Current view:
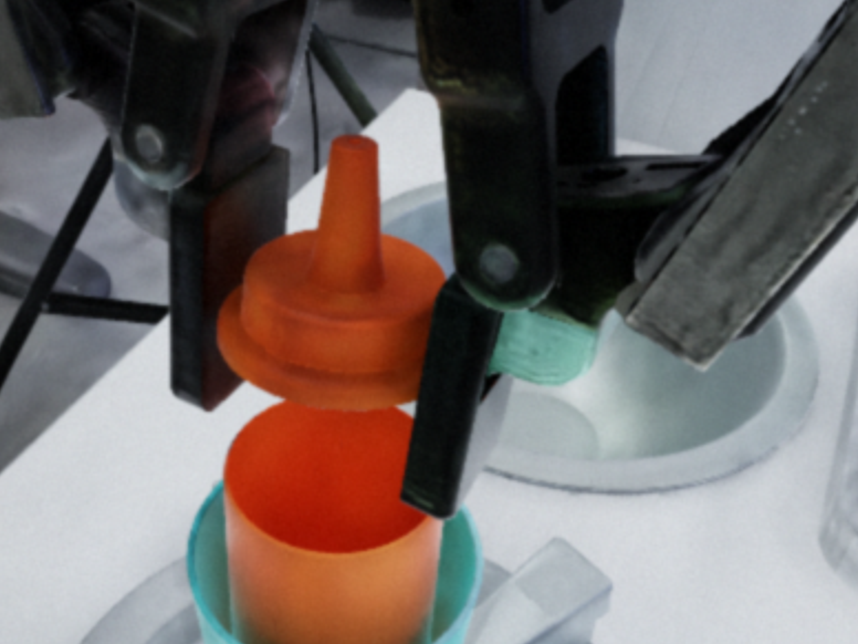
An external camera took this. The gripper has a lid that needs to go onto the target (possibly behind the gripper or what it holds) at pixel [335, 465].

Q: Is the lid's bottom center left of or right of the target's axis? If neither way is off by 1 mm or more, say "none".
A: none
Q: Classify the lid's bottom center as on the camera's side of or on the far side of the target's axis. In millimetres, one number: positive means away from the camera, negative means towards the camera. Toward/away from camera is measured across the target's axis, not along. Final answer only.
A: 0
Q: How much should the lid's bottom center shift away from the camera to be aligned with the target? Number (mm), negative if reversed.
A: 0
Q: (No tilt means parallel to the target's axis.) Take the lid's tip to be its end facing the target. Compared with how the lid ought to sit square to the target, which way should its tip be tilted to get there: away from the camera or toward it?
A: Away from the camera
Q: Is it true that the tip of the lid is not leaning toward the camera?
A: No
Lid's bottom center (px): (341, 337)
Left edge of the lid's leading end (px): (217, 329)
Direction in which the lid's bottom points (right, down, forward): [-0.05, 0.90, 0.44]
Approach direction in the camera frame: [-0.02, 0.82, 0.57]
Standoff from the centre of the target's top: 26 mm
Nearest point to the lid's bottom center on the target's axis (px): (339, 338)
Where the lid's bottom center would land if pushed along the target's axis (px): (337, 464)
